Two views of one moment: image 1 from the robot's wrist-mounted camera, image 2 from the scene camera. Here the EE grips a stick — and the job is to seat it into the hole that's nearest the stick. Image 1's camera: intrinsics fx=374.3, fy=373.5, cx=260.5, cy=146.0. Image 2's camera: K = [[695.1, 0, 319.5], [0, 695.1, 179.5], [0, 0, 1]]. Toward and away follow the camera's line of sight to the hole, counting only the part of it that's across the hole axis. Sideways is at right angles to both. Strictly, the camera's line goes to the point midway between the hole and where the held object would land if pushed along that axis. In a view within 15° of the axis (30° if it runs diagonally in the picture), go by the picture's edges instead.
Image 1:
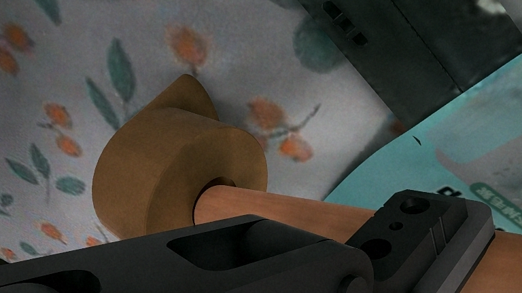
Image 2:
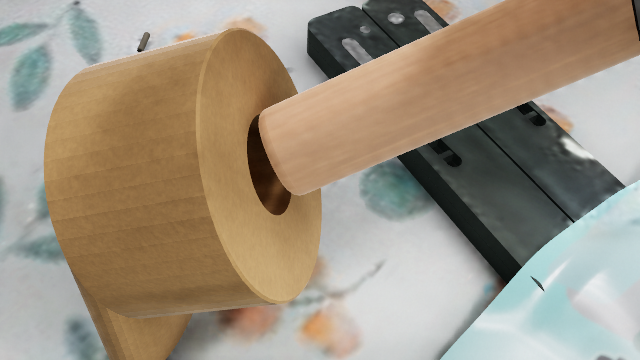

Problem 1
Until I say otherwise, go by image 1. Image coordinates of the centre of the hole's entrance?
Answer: (216, 205)

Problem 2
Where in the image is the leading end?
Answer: (215, 211)

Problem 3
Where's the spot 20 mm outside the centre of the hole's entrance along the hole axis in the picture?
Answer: (245, 220)

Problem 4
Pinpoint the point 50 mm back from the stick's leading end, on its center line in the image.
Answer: (291, 232)

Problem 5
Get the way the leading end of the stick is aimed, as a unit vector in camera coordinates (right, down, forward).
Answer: [-0.66, -0.02, 0.75]

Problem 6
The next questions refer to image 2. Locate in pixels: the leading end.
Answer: (276, 155)

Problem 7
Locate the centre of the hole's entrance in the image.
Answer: (270, 164)

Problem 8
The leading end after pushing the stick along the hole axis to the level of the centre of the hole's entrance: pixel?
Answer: (266, 157)

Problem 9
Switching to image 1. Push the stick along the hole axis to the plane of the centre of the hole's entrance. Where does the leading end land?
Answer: (211, 209)

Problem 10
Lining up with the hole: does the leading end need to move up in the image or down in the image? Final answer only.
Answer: up

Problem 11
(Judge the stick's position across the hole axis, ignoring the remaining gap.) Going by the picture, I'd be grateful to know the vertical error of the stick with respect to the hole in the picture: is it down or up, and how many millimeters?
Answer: Down, 2.9 mm

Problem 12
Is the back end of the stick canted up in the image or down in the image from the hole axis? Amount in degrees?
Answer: up, 7.9 degrees

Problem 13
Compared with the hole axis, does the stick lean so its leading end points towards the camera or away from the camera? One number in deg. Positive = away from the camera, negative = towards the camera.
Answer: 14.7

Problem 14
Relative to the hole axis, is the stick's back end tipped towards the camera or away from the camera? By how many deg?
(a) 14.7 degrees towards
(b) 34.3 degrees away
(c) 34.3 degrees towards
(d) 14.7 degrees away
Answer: a

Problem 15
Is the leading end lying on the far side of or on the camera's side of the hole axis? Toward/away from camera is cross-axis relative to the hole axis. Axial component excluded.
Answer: camera's side

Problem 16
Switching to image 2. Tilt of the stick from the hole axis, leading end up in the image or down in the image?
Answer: down
